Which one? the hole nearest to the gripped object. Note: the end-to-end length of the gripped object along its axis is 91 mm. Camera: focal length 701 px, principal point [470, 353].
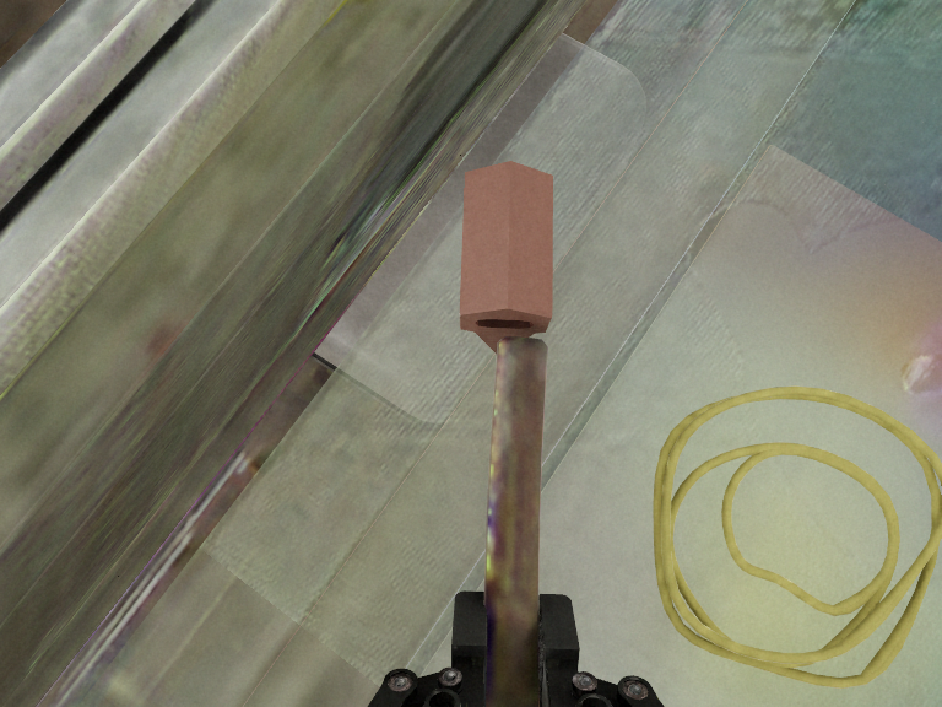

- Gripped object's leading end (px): [522, 338]
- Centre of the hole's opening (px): [504, 324]
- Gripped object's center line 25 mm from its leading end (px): [519, 436]
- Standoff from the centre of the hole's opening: 3.4 mm
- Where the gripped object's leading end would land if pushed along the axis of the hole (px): [522, 326]
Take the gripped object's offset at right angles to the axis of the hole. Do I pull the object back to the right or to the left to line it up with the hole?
left
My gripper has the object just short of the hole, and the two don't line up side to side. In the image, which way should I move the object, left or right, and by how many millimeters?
Left, 4.6 mm
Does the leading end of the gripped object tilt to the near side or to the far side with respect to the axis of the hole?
Near side
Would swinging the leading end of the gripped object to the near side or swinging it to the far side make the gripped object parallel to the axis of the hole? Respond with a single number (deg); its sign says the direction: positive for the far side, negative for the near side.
3
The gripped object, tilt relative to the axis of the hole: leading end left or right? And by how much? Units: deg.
Right, 1°
